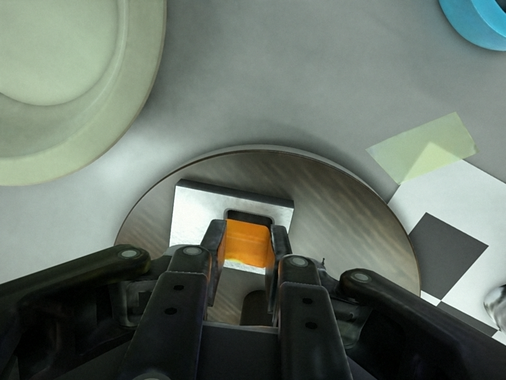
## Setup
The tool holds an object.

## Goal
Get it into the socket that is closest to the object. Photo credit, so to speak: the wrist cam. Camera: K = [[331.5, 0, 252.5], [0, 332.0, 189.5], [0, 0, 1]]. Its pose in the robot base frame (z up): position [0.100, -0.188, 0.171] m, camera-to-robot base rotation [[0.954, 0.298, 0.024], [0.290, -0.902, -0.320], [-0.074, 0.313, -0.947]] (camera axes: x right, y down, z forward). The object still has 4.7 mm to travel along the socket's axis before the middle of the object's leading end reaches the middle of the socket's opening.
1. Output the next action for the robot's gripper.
Swing the object's tail end 9° nearer to the camera, pivoting on its leading end. Move the object 0.05 cm nearer to the camera. Then guide it straight in.
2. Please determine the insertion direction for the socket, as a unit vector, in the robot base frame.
[0.00, 0.00, -1.00]
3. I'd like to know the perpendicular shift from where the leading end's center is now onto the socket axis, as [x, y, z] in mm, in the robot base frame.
[0.4, 0.6, 0.0]
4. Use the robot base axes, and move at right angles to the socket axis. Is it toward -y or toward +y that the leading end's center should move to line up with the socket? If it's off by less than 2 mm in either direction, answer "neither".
neither
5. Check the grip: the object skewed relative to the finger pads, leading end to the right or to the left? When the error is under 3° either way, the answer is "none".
Right
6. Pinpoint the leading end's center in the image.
[246, 235]
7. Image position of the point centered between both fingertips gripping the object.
[244, 243]
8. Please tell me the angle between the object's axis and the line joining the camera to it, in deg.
35°
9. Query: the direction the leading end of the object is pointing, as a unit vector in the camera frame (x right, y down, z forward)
[0.12, -0.45, 0.89]
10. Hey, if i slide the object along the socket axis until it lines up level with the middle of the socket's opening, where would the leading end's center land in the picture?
[247, 231]
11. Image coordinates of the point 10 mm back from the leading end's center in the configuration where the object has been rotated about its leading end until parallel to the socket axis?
[244, 245]
